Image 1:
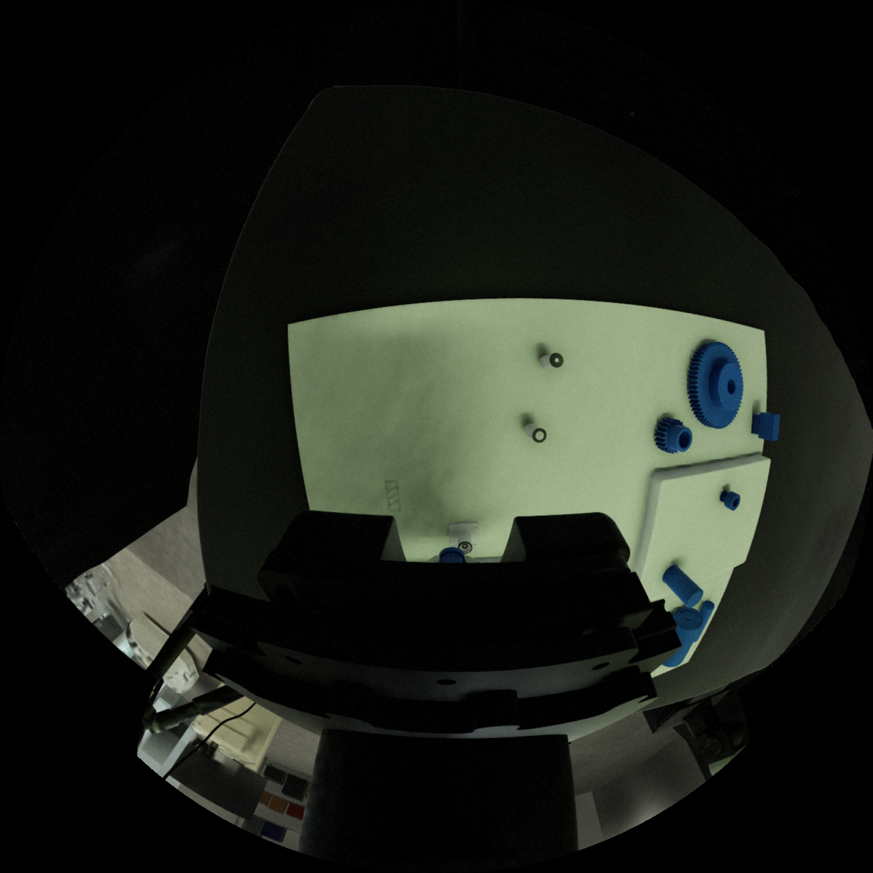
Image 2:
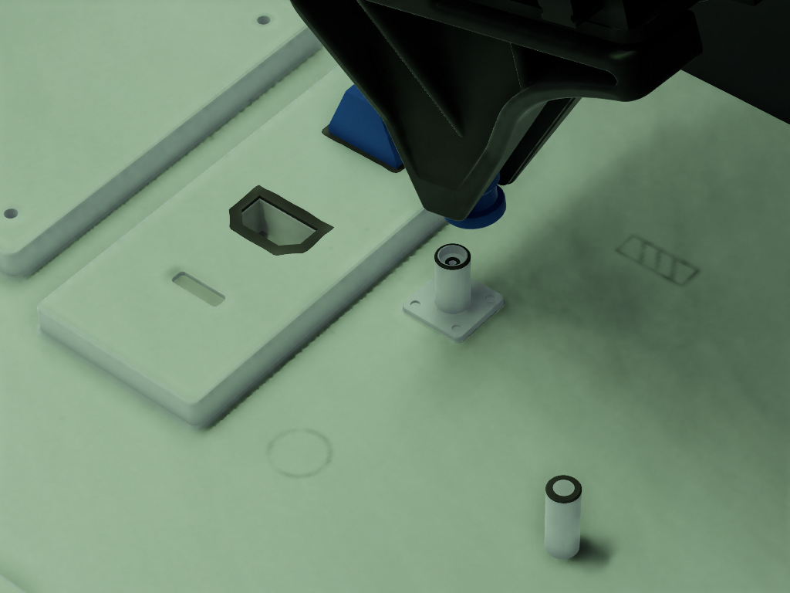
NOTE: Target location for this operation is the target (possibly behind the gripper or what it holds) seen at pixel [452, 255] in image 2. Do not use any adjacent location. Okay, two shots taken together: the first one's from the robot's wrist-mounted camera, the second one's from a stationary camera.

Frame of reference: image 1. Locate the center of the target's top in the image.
(465, 548)

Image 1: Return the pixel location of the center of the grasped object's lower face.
(451, 556)

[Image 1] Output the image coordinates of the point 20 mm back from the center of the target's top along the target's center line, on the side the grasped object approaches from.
(466, 567)

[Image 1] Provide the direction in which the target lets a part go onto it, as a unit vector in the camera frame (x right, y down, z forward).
[0.05, -0.18, 0.98]

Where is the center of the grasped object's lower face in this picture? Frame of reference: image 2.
(474, 209)

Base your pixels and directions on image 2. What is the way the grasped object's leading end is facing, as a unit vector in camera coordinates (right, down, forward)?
[0.11, 0.76, 0.64]

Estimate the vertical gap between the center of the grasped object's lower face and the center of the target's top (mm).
8.8 mm

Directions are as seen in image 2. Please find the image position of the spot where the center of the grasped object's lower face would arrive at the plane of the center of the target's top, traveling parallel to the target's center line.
(474, 237)

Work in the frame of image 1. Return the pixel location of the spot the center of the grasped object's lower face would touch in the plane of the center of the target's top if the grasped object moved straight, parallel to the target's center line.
(451, 548)

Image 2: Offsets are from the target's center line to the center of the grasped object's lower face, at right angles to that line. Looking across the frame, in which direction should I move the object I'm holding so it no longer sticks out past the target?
To the left.

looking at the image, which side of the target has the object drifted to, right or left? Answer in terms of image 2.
right

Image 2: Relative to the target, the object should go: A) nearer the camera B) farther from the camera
A

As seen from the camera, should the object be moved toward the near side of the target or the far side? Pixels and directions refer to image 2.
near

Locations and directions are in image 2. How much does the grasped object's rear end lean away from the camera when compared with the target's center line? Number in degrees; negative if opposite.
5.0

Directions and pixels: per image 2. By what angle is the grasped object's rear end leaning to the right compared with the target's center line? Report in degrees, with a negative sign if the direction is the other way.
-5.5

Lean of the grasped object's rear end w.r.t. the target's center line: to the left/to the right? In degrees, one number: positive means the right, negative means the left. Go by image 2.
-5.5

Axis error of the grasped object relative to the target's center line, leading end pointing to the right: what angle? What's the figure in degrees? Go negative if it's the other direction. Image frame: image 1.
0.2
